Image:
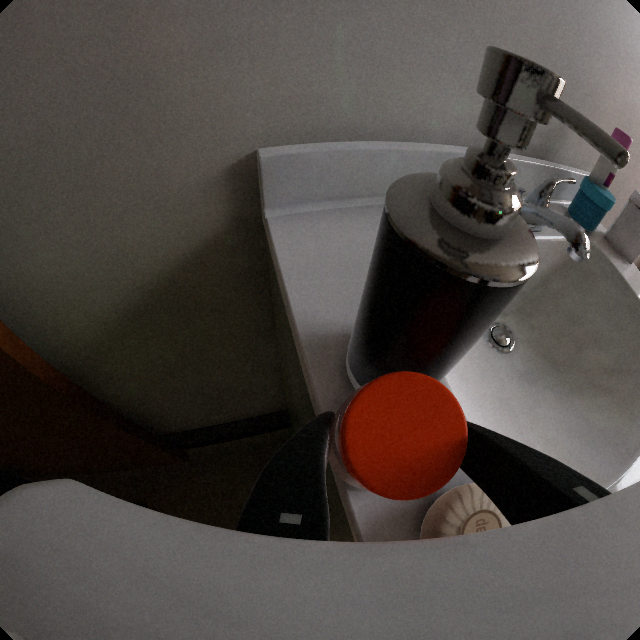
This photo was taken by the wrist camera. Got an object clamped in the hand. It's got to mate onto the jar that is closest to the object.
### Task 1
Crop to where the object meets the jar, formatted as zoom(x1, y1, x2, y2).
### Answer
zoom(280, 330, 520, 570)
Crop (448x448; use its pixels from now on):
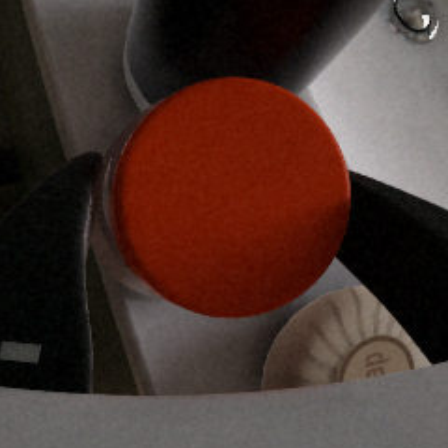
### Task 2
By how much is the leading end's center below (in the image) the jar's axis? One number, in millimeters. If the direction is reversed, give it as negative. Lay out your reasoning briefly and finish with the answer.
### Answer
Leading end at (220, 202), jar at (206, 182)
Gap along the axis ≈ 3.7 mm
Pushed straight on, it lands at (216, 205)
Its miss has a component of 23.3 px down in the image
Scale that way ≈ 3.79 px/mm
Offset = 23.3 / 3.79 = 6.1 mm
Answer: 6.1
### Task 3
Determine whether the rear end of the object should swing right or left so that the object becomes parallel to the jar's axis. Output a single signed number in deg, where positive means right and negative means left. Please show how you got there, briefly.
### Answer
Leading end at (220, 202)
10 mm back along its center line: (231, 197)
If it were straight, that would be at (233, 192)
The difference has a component of 1.8 px left
At about 4.11 px/mm, that's 1.8 / 4.11 = 0.4 mm
Its rear end leans asin(0.4 / 10) = 2° that way, so its leading end points right
Answer: 2
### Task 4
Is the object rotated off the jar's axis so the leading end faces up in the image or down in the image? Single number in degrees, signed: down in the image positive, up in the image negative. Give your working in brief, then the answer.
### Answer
Leading end at (220, 202)
10 mm back along its center line: (231, 197)
If it were straight, that would be at (233, 192)
The difference has a component of 4.9 px down in the image
At about 4.18 px/mm, that's 4.9 / 4.18 = 1.2 mm
Its rear end leans asin(1.2 / 10) = 7° that way, so its leading end points up in the image
Answer: -7
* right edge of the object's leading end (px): (322, 193)
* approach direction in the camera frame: [-0.05, 0.56, 0.83]
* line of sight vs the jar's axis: 21°
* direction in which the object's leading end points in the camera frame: [-0.01, 0.46, 0.89]
